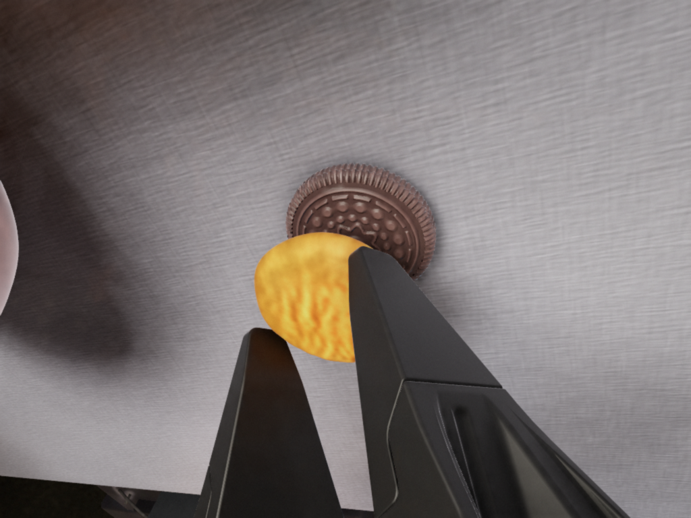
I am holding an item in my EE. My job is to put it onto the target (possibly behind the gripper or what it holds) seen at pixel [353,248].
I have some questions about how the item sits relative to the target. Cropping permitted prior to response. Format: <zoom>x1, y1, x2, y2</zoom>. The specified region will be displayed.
<zoom>250, 140, 530, 420</zoom>
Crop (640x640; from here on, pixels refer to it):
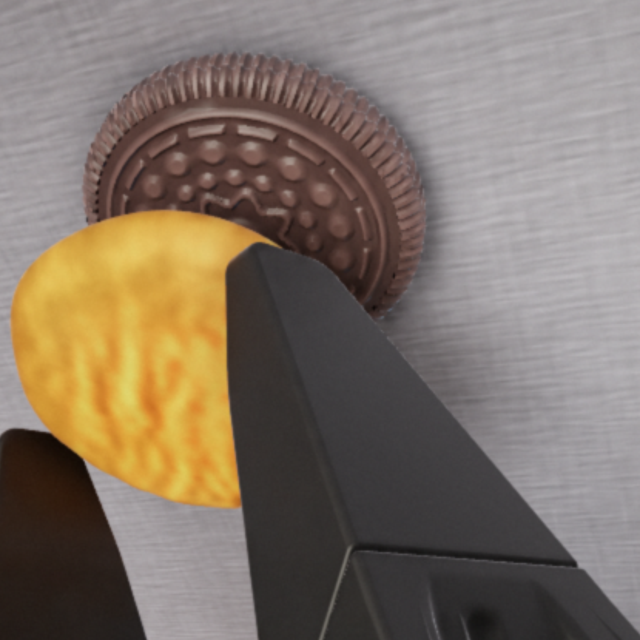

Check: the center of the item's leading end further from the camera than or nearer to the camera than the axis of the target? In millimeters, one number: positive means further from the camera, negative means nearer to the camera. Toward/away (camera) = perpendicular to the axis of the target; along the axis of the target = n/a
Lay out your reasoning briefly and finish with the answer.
Leading end at (198, 356), target at (238, 246)
Gap along the axis ≈ 15.1 mm
Pushed straight on, it lands at (227, 275)
Its miss has a component of 30.6 px further from the camera
Scale that way ≈ 5.97 px/mm
Offset = 30.6 / 5.97 = 5.1 mm
Answer: 5.1

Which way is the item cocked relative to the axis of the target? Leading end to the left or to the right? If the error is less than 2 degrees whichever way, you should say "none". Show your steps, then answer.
Leading end at (198, 356)
10 mm back along its center line: (173, 419)
If it were straight, that would be at (176, 419)
The difference has a component of 2.0 px to the left
At about 9.13 px/mm, that's 2.0 / 9.13 = 0.2 mm
Its rear end leans asin(0.2 / 10) = 1° that way, so its leading end points to the right
Answer: none

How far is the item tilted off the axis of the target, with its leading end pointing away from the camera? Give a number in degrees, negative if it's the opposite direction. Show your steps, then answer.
If it were straight, the item would be seen about 47° from end-on
It's seen about 47° from end-on
Its rear end leans 47 - 47 = 0°
Answer: 0
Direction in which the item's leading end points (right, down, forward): [0.26, -0.62, 0.74]
